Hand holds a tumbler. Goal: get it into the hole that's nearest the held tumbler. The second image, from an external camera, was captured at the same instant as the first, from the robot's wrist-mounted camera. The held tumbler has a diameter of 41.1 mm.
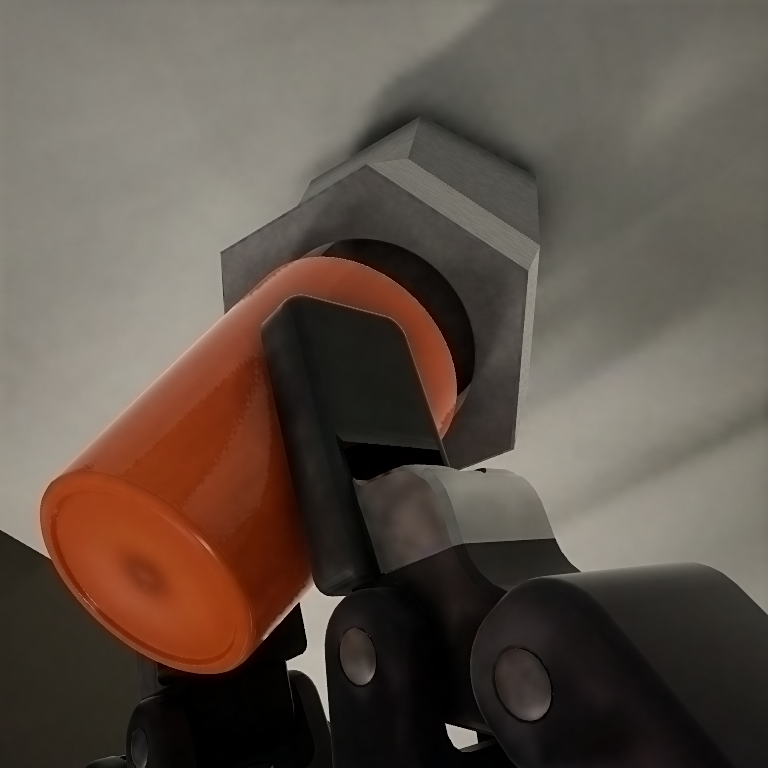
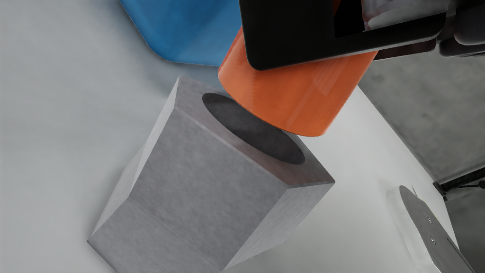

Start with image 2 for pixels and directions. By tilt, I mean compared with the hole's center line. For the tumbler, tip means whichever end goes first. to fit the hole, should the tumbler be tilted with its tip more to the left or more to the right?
left
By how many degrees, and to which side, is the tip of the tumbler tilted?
3° to the right
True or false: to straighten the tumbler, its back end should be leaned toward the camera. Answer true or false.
false
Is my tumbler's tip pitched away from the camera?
Yes.
